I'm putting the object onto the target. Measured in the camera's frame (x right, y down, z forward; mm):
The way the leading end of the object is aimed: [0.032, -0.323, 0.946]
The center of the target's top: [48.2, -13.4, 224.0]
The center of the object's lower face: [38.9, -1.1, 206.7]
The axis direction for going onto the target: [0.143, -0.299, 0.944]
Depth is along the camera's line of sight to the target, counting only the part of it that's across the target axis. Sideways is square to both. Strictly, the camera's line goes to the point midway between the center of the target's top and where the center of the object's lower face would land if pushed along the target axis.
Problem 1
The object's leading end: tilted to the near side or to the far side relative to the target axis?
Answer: Near side
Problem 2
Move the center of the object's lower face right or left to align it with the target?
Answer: Right
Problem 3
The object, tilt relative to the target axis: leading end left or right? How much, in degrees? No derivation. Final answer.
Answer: 6 deg left
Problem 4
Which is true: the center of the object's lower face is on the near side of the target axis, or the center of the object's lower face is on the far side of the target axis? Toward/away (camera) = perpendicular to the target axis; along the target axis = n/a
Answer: Far side
